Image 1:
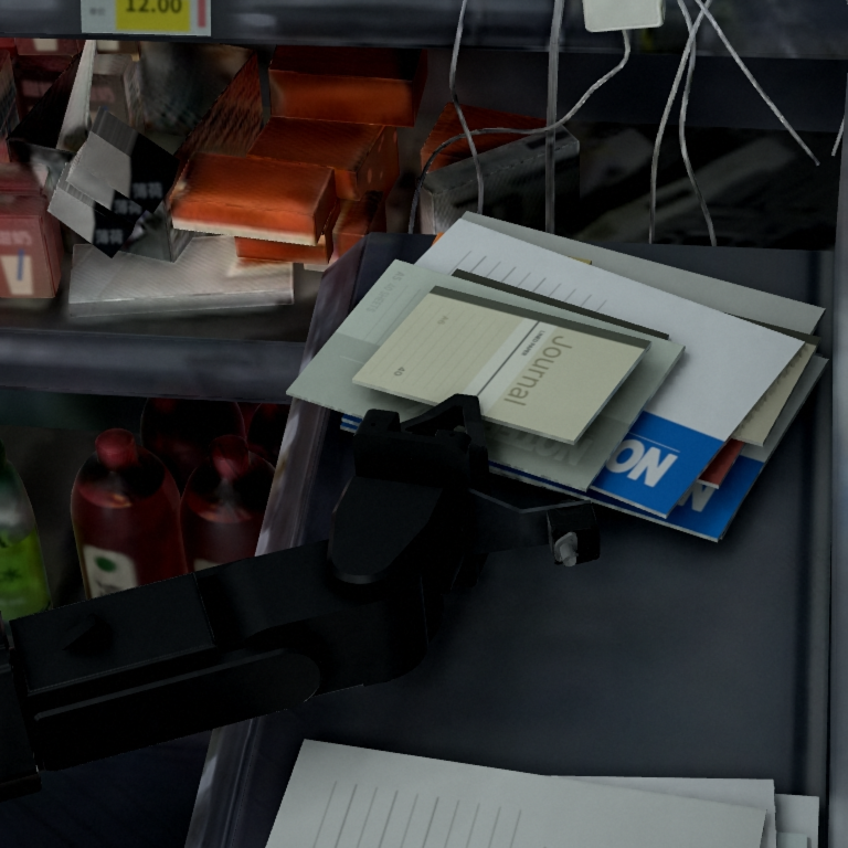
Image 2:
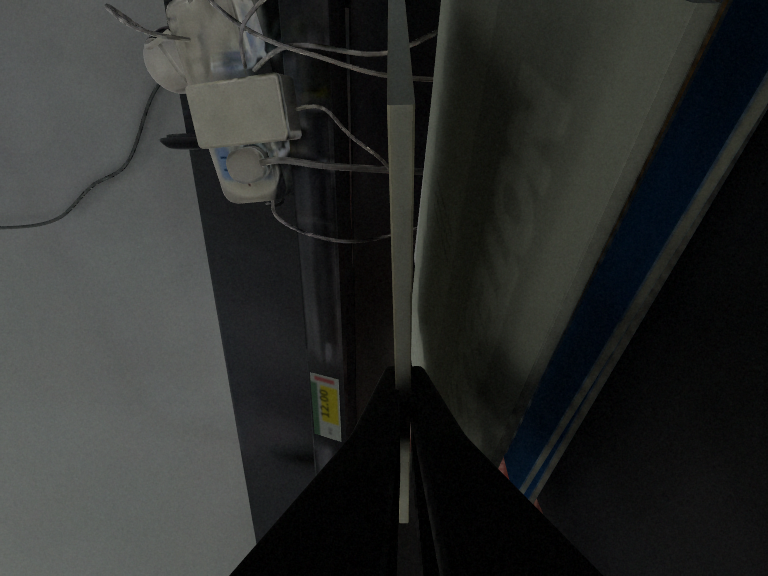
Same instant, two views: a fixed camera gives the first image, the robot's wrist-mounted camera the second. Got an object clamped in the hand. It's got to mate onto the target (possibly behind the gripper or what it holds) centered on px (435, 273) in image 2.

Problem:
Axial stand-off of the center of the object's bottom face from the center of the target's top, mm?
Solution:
13.7 mm
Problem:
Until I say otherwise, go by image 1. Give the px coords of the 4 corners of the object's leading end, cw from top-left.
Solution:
(436, 289), (652, 345), (574, 445), (352, 383)
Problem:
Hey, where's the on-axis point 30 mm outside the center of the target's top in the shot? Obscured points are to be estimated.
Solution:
(493, 317)
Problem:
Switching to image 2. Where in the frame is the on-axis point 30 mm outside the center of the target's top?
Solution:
(357, 273)
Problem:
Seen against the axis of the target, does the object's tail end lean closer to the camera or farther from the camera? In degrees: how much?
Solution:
4° farther
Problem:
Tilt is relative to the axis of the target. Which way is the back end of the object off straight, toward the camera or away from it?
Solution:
Away from the camera, by 4°.
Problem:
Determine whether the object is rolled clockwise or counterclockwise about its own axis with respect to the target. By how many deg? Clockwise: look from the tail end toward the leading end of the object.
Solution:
1° clockwise
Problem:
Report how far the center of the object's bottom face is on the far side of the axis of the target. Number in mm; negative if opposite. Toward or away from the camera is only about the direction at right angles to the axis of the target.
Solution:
-24.1
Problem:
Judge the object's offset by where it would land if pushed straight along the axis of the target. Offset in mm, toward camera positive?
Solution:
24.1 mm
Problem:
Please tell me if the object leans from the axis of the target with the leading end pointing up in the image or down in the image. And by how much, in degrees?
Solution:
1° up
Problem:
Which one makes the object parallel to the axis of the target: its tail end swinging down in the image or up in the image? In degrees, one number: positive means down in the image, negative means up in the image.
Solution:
-1
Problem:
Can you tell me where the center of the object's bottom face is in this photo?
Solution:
(405, 275)
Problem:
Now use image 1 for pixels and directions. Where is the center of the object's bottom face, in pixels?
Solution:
(502, 364)
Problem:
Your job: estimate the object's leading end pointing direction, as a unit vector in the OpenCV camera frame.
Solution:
[0.08, 0.78, 0.62]
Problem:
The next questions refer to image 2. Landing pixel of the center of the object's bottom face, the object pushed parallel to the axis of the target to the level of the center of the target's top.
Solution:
(447, 275)
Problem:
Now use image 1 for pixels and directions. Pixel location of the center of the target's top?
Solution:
(494, 356)
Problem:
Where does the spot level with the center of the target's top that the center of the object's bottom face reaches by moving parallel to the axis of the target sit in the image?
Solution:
(503, 381)
